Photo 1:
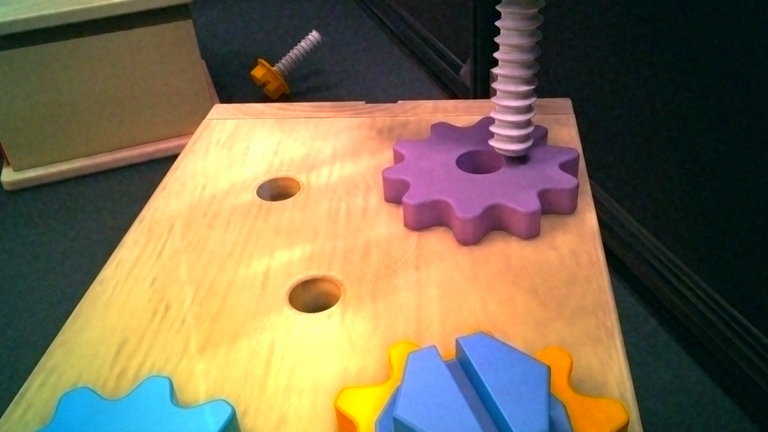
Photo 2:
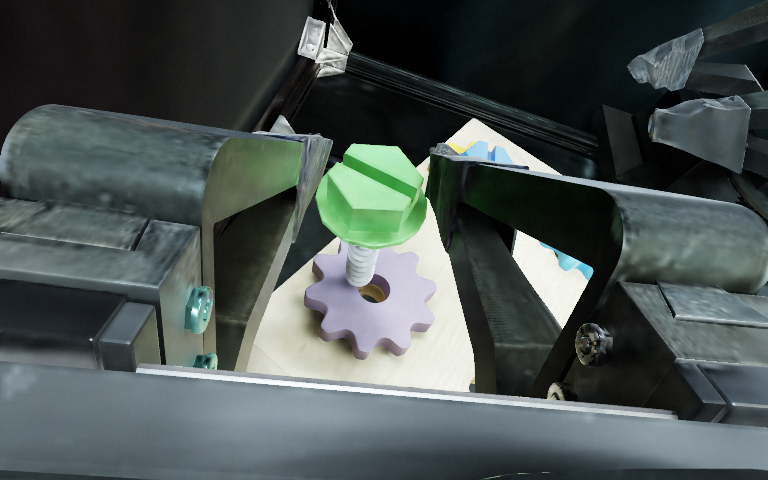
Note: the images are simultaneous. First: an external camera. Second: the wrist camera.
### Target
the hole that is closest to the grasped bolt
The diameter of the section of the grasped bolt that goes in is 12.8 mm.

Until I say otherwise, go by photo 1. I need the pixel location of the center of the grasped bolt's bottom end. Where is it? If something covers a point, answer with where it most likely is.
(508,149)
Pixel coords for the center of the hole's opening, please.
(480,161)
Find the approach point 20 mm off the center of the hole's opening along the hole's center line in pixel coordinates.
(480,94)
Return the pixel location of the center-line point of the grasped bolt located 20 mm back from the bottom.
(513,77)
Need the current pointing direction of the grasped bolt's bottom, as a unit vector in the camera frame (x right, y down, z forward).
[0.02, 0.88, 0.48]
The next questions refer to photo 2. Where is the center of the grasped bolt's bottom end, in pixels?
(358,275)
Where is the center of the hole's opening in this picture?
(374,287)
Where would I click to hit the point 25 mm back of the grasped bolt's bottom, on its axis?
(364,241)
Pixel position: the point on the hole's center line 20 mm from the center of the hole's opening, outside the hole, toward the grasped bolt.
(385,261)
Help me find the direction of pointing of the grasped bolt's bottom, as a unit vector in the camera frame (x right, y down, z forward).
[-0.13, 0.53, 0.84]
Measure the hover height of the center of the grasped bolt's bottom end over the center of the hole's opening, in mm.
2.9
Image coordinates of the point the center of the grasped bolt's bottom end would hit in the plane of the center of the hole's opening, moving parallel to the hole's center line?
(357,278)
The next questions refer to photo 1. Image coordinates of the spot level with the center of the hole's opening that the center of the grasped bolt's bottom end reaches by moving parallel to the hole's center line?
(508,158)
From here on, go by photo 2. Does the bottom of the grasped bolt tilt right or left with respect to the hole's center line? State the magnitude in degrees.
4° right
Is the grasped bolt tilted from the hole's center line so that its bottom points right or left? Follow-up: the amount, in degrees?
4° right
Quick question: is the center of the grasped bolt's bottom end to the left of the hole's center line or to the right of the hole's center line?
left
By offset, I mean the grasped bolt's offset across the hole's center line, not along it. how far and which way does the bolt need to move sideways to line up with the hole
7.6 mm right
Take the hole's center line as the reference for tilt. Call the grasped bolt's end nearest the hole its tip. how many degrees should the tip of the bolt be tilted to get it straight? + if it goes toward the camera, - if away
+5°
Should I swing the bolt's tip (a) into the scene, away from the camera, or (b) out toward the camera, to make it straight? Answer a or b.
b
